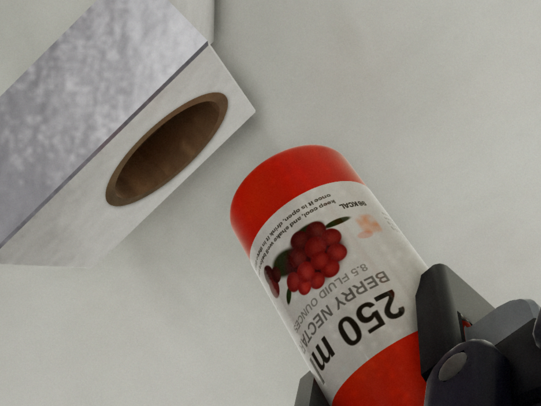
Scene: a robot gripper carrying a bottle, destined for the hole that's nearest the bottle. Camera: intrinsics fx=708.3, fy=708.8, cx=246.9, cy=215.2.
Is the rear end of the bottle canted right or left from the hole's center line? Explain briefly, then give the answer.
Leading end at (284, 188)
50 mm back along its center line: (395, 358)
If it were straight, that would be at (433, 345)
The difference has a component of 38.5 px left
At about 4.68 px/mm, that's 38.5 / 4.68 = 8.2 mm
Its rear end leans asin(8.2 / 50) = 9° that way, so its leading end points right
Answer: Left
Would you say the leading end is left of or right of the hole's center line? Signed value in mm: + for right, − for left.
14.5
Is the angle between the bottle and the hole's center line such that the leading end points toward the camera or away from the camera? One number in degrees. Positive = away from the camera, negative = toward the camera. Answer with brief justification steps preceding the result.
If it were straight, the bottle would be seen about 80° from end-on
It's seen about 54° from end-on
Its rear end leans 80 - 54 = 26° toward the camera, so its leading end points away from the camera
Answer: 26
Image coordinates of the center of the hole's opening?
(168, 151)
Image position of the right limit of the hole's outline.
(218, 104)
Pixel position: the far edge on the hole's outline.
(184, 164)
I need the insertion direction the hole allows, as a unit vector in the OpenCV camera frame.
[-0.67, -0.72, 0.19]
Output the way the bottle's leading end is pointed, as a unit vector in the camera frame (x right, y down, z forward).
[-0.41, -0.70, 0.58]
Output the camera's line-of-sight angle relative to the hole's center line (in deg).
71°
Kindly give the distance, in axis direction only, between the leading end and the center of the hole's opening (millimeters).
26.7 mm
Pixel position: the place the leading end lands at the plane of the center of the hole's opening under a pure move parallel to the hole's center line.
(211, 111)
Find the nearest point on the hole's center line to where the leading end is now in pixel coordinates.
(240, 229)
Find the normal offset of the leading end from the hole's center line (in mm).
14.5 mm
